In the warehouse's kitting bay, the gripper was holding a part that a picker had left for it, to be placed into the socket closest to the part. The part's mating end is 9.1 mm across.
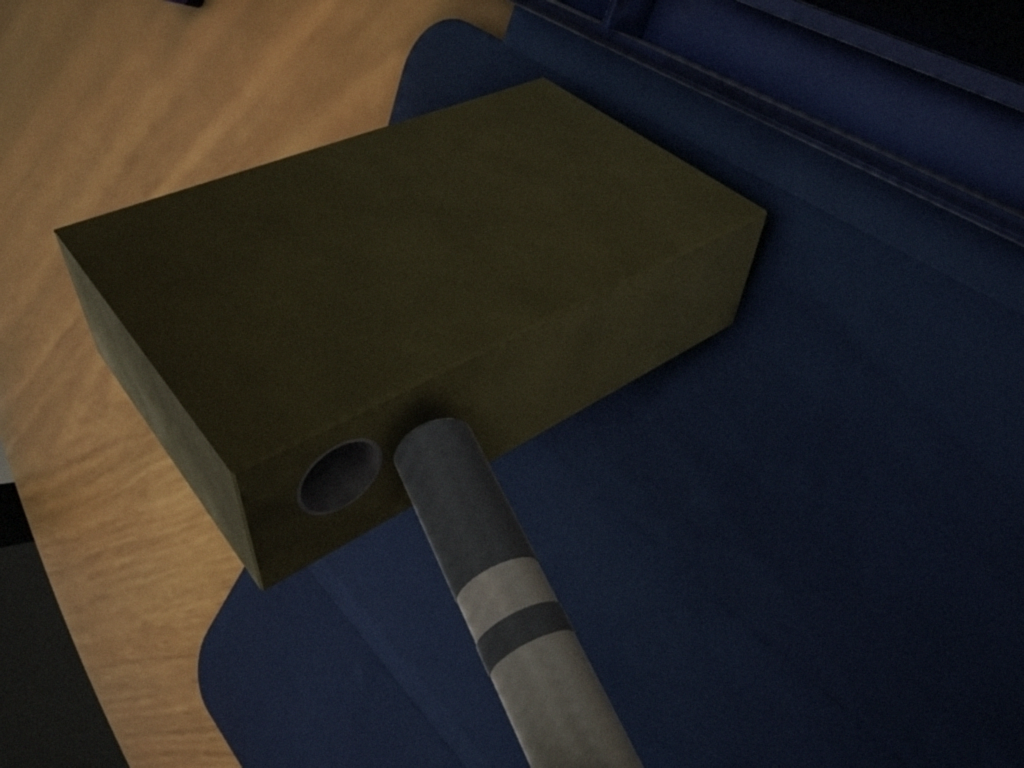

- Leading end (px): (430, 441)
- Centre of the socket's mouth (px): (340, 477)
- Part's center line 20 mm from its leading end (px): (506, 599)
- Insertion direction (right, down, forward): [-0.63, -0.57, 0.53]
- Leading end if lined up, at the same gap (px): (357, 497)
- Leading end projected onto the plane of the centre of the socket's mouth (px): (412, 422)
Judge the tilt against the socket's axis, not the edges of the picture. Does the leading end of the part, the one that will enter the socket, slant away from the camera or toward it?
toward
